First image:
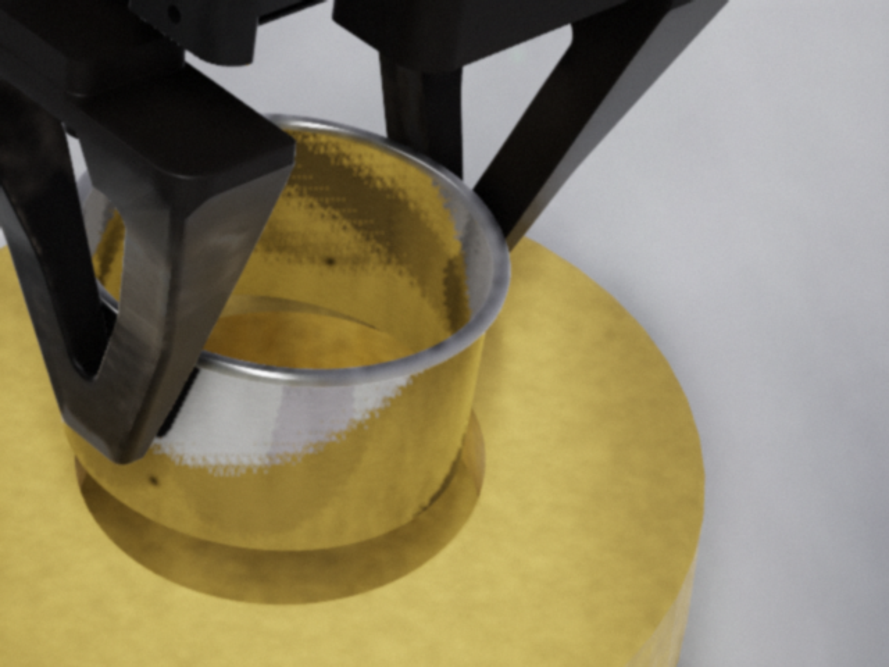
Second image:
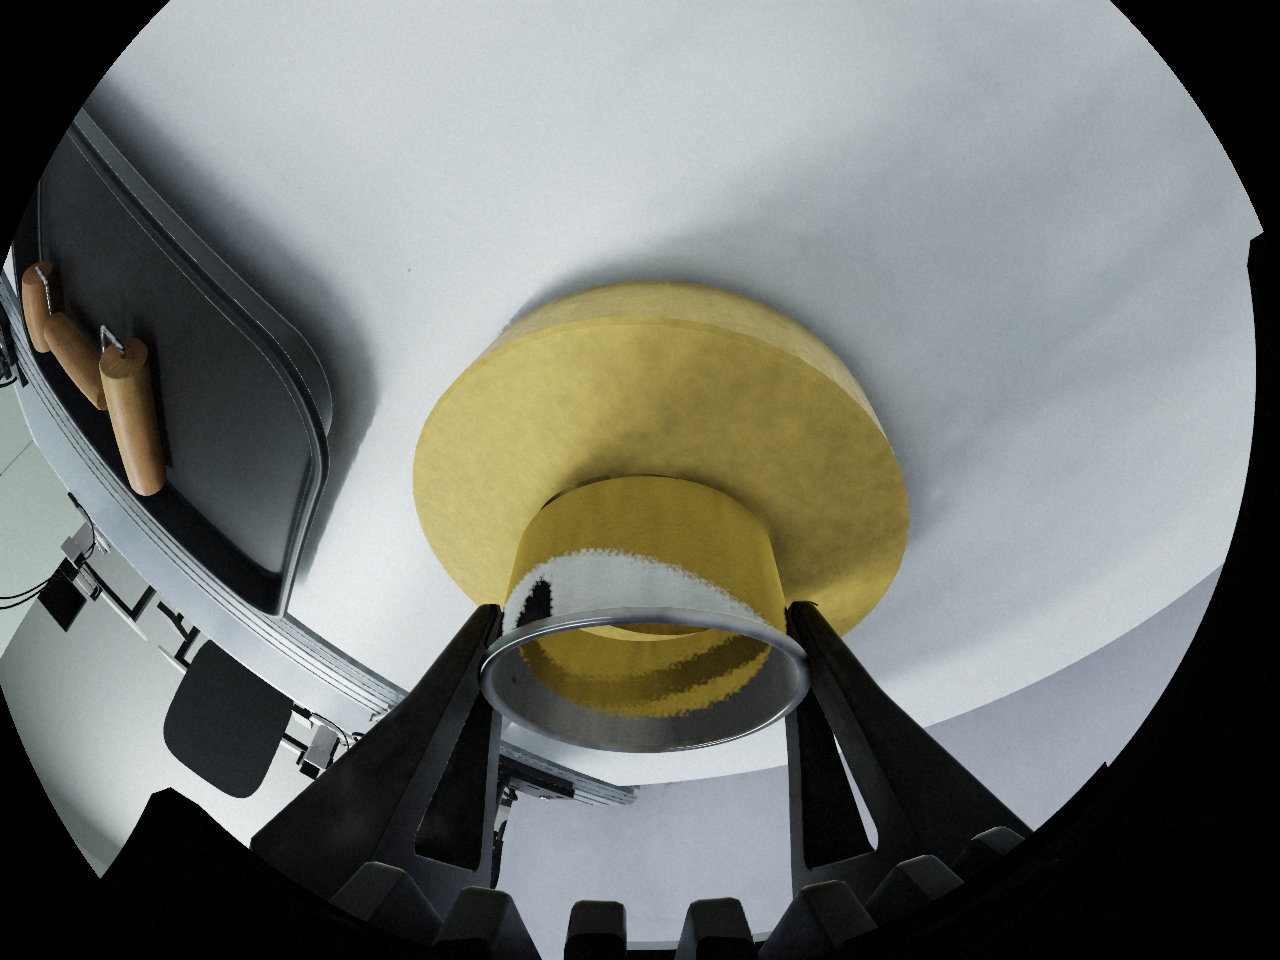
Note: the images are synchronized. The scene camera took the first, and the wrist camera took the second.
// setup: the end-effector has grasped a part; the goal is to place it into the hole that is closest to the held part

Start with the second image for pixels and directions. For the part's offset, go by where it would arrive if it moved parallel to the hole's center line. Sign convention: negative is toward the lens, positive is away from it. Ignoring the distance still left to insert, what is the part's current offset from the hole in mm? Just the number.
-4
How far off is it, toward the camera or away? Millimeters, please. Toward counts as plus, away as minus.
+4 mm
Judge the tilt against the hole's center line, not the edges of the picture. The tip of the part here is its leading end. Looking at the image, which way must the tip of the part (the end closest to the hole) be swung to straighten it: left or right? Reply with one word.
right
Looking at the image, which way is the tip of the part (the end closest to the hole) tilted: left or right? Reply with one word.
left
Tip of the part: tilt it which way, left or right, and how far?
8° to the right
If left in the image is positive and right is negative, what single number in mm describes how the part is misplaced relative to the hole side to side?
+1 mm
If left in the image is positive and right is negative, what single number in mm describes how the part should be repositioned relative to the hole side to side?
-1 mm
